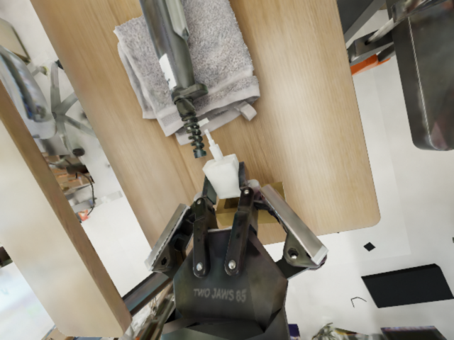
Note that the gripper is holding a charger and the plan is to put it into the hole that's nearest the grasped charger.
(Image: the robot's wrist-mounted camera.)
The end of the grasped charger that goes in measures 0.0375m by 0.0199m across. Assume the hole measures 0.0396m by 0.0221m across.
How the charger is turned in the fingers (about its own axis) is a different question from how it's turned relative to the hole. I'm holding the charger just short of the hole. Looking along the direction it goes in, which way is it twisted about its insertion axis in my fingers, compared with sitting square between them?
Clockwise
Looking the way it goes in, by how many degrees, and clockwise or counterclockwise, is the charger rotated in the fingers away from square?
It's rotated 7° clockwise away from square.
